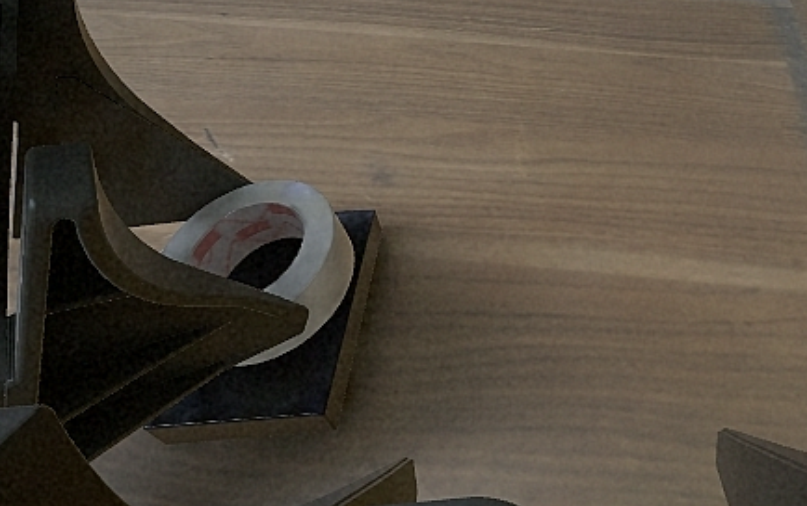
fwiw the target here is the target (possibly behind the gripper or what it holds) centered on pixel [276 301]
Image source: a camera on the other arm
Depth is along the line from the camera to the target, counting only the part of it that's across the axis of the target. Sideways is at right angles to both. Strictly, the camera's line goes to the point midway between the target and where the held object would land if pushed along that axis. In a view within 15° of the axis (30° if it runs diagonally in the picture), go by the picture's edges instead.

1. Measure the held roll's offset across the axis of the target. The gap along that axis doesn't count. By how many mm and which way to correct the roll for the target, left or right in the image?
3.2 mm left
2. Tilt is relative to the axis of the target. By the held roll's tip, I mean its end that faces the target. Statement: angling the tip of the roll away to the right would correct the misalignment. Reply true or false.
false
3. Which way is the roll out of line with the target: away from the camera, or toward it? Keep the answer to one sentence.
It is out of line away from the camera.
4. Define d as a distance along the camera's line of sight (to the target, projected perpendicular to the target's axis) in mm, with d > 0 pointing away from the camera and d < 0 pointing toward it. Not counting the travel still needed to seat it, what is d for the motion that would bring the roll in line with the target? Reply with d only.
-1.9
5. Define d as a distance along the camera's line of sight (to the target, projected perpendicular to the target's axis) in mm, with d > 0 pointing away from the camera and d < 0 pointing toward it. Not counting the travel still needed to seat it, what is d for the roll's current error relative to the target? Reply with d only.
1.9
